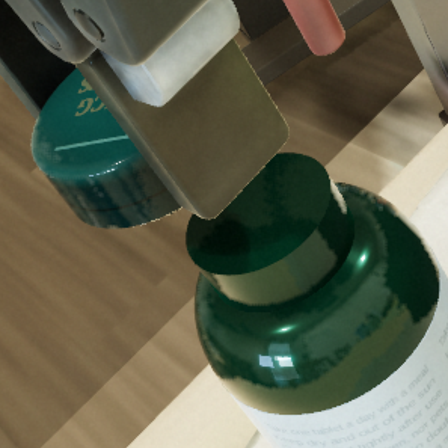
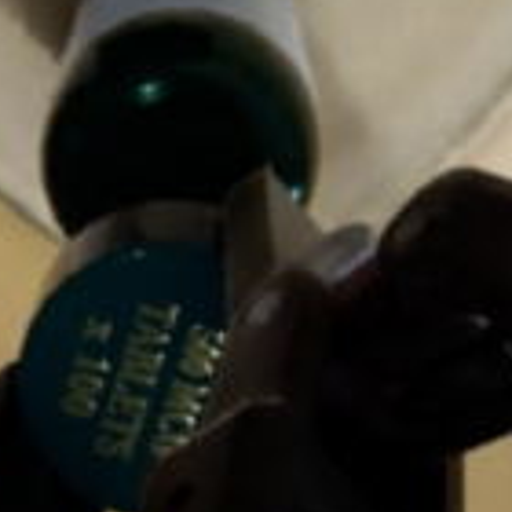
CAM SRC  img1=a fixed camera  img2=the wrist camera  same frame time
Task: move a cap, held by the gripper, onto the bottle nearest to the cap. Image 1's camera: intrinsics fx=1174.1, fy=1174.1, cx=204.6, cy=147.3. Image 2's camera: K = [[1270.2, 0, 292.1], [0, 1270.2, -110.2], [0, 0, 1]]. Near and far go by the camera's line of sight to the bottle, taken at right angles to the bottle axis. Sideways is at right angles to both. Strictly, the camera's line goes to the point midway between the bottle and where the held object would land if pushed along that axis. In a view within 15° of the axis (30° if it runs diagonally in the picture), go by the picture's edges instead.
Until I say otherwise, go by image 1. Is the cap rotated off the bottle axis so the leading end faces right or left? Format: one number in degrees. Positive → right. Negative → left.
0
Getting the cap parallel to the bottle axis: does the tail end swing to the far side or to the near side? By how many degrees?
1° to the near side
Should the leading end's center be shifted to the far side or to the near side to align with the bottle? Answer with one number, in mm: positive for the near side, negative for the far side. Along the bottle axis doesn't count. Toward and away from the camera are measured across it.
3
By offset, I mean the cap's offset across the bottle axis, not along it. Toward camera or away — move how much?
3 mm toward the camera.
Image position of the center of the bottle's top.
(256, 211)
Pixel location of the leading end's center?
(163, 147)
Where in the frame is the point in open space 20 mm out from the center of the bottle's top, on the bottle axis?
(208, 138)
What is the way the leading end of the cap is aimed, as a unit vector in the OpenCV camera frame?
[0.47, 0.69, 0.55]
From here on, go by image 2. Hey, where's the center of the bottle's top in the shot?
(180, 213)
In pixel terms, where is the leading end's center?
(173, 333)
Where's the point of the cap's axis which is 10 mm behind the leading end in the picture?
(170, 372)
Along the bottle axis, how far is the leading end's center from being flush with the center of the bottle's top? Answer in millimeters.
22 mm
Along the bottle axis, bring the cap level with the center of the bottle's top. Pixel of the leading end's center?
(176, 263)
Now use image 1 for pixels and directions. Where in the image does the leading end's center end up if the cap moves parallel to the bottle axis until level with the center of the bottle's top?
(217, 224)
